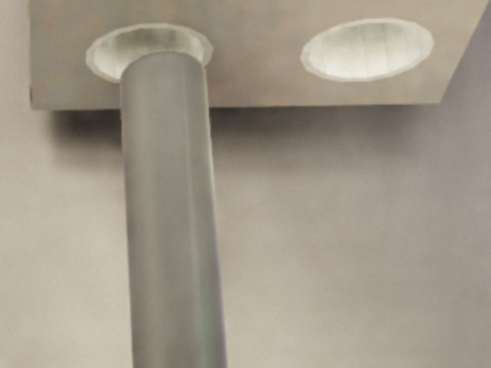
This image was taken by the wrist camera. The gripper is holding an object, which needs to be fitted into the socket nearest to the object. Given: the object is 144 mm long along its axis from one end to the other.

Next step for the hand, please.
Move the object 1.7 mm left and 1.6 mm toward the camera. Then slide it straight in.

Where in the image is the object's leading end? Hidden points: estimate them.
[162, 64]

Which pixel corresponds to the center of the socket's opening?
[148, 55]

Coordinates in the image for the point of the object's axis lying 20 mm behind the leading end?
[171, 199]

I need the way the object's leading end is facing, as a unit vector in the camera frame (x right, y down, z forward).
[0.02, -0.89, 0.45]

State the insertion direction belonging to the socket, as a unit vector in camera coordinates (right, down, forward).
[0.03, -0.90, 0.43]

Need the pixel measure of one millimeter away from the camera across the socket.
3.8

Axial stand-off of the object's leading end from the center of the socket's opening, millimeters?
0.6 mm

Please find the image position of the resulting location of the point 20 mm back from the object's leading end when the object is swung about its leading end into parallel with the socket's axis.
[169, 200]

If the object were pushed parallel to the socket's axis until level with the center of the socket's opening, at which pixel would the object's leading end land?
[162, 61]

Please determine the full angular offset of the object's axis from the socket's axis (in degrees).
1
